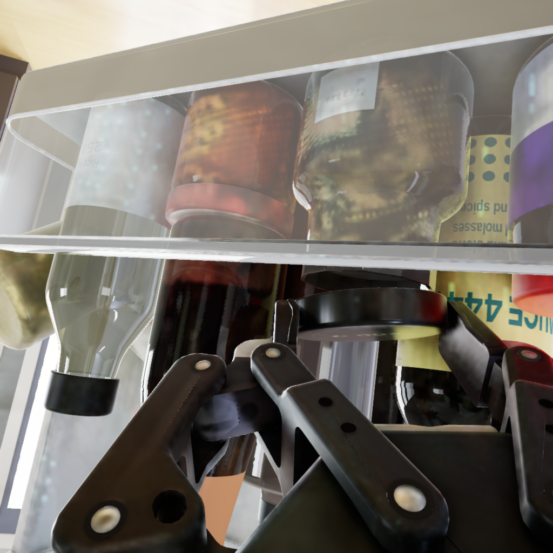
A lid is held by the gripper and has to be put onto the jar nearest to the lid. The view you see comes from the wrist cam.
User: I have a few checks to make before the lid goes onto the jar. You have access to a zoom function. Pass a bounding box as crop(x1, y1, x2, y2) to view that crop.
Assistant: crop(280, 150, 520, 390)
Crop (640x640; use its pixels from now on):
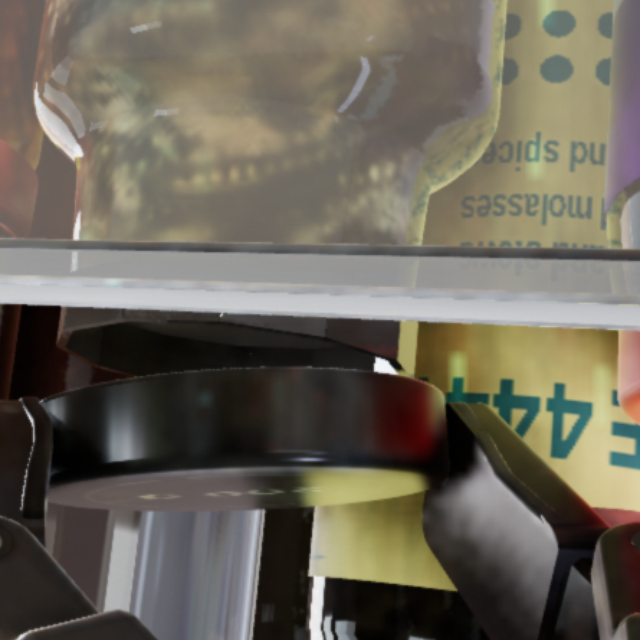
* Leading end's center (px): [227, 409]
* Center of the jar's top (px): [227, 364]
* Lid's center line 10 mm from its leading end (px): [231, 479]
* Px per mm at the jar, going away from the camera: 1.3
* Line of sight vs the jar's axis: 79°
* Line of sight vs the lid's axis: 80°
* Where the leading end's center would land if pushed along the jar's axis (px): [233, 359]
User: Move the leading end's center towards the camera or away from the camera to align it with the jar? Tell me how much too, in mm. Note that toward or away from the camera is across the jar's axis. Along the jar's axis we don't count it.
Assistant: Away, 4.3 mm
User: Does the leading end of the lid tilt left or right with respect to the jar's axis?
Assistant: Left
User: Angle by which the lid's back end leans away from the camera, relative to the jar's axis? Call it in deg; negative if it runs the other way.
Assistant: -1
